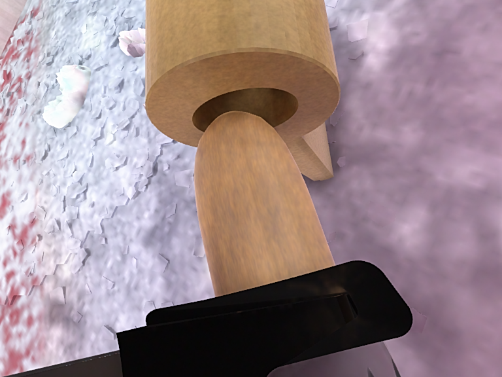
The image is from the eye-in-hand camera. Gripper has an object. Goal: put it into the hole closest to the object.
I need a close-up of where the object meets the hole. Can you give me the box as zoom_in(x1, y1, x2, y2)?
zoom_in(100, 60, 340, 300)
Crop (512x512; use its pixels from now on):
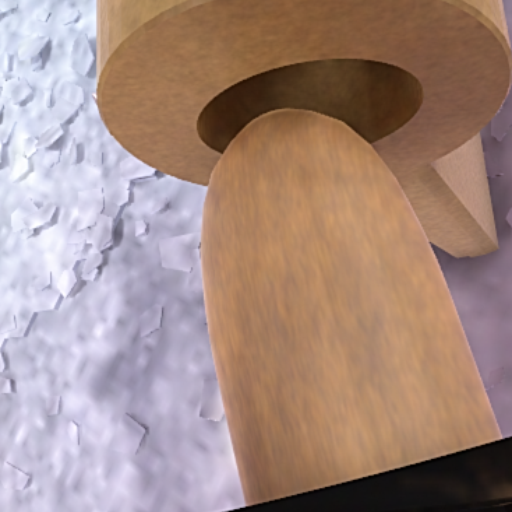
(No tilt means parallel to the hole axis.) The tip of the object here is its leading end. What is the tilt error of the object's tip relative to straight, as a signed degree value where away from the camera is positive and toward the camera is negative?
+5°
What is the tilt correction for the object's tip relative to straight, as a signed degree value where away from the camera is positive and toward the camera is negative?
-5°
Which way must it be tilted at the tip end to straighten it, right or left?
right
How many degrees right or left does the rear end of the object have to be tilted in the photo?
11° left.
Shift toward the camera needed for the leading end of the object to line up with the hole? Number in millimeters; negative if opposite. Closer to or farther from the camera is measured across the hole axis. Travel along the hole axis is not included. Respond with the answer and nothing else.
-1
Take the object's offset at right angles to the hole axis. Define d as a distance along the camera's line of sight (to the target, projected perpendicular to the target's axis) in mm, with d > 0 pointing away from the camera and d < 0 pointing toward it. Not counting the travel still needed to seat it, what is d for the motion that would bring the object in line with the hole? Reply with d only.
1
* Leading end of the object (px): (270, 123)
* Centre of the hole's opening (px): (308, 117)
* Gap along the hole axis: 1 mm
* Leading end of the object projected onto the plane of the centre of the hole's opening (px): (270, 115)
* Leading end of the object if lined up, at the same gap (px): (308, 125)
